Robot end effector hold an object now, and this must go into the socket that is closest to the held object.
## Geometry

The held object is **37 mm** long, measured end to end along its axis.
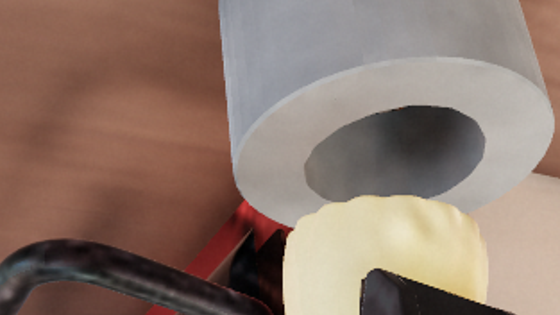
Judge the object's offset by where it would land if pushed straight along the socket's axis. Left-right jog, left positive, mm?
-4 mm
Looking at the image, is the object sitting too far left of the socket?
Yes
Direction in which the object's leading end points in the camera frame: [0.01, -0.84, 0.54]
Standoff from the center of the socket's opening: 20 mm
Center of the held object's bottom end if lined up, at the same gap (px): [417, 262]
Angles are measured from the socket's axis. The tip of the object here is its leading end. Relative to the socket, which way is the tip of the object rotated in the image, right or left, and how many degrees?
Right, 11 degrees
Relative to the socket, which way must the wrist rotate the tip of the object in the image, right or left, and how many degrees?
Left, 11 degrees
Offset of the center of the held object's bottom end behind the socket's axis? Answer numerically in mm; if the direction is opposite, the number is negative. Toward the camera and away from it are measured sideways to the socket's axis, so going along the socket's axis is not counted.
-10
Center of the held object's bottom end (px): [389, 241]
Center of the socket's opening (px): [397, 160]
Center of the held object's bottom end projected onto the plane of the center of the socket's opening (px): [369, 135]
